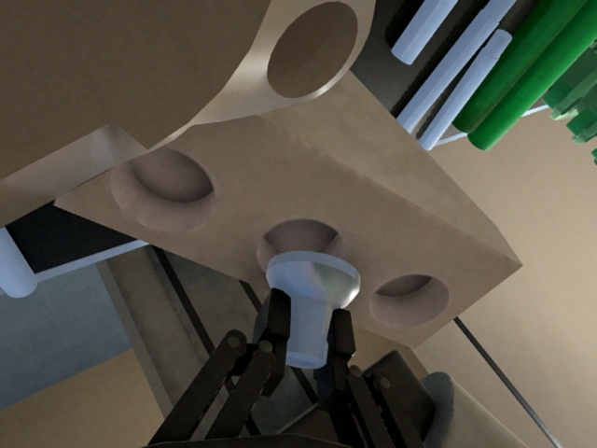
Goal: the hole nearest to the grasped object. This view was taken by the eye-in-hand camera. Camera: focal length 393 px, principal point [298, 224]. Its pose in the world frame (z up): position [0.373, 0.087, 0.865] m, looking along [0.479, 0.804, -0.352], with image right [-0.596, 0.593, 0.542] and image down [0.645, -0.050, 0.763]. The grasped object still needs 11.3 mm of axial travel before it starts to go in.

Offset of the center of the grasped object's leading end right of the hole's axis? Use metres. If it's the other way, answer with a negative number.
+0.0045
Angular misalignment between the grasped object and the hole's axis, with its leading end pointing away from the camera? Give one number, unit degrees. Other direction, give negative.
-19
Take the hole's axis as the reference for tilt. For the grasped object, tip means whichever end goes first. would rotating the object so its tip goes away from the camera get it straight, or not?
yes
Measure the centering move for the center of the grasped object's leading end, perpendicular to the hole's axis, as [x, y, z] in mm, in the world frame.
[2.8, -2.6, -2.3]
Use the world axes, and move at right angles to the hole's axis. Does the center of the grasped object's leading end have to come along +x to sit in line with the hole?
Yes
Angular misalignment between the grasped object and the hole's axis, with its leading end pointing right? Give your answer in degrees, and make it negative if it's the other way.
+12
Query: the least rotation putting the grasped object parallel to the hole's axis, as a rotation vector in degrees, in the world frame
[3, -17, -15]
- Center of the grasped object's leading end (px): [313, 273]
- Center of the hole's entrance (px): [301, 254]
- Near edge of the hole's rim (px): [298, 218]
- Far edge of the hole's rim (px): [303, 285]
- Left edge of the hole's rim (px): [256, 256]
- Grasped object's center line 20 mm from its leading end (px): [305, 325]
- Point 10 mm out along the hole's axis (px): [301, 271]
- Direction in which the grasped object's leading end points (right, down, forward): [0.16, -0.83, 0.53]
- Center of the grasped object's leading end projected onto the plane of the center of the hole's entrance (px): [312, 253]
